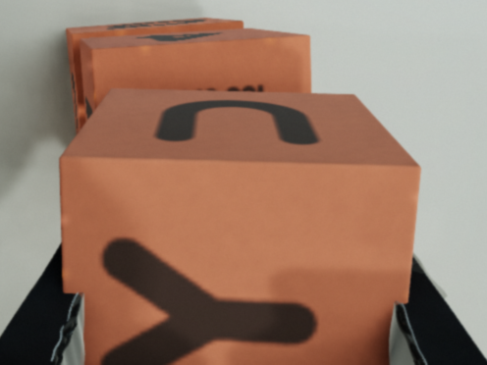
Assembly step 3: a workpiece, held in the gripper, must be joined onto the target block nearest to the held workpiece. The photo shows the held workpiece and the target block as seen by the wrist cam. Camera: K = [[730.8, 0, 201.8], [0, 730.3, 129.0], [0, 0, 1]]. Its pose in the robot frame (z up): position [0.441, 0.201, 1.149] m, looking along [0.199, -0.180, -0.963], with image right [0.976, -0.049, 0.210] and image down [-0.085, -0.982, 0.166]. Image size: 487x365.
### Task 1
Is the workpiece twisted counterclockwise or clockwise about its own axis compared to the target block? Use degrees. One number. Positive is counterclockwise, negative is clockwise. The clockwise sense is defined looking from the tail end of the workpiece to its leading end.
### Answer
-4
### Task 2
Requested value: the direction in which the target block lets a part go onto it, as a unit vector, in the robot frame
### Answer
[0.00, 0.00, -1.00]
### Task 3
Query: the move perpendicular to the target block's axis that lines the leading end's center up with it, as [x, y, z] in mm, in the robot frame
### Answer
[-0.6, 9.0, 0.0]
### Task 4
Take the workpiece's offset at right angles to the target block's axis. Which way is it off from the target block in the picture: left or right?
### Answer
Right
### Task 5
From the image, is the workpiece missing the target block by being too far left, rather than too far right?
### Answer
No
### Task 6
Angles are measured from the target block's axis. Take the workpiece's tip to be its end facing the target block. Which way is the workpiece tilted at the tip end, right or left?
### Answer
Right
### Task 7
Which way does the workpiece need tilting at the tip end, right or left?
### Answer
Left
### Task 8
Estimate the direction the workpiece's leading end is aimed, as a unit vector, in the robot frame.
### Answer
[0.23, 0.07, -0.97]
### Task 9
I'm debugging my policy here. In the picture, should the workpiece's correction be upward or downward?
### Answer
Upward
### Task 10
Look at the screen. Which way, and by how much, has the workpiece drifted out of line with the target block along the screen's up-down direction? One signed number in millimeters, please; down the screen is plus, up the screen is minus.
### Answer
+9.0 mm
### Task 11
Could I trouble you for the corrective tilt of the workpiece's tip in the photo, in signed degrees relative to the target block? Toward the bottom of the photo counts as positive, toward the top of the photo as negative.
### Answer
+4°
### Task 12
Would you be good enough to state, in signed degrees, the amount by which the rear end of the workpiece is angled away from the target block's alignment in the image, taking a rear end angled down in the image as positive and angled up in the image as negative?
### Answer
+4°
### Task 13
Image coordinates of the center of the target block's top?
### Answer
(209, 151)
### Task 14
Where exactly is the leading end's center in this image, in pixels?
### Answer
(228, 206)
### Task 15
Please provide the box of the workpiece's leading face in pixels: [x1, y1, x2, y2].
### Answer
[110, 87, 355, 316]
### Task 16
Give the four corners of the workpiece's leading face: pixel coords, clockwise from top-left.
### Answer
(110, 87), (355, 93), (339, 316), (112, 310)
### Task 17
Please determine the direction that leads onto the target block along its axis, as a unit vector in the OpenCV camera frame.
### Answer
[-0.21, -0.17, 0.96]
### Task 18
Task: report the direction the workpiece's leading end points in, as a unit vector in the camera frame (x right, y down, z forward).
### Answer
[0.02, -0.25, 0.97]
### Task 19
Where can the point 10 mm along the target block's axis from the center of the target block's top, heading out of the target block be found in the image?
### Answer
(220, 161)
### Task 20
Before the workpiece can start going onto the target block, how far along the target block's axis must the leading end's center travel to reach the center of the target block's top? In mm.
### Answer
13.5 mm
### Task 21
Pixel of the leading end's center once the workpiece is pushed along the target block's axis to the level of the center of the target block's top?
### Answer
(214, 190)
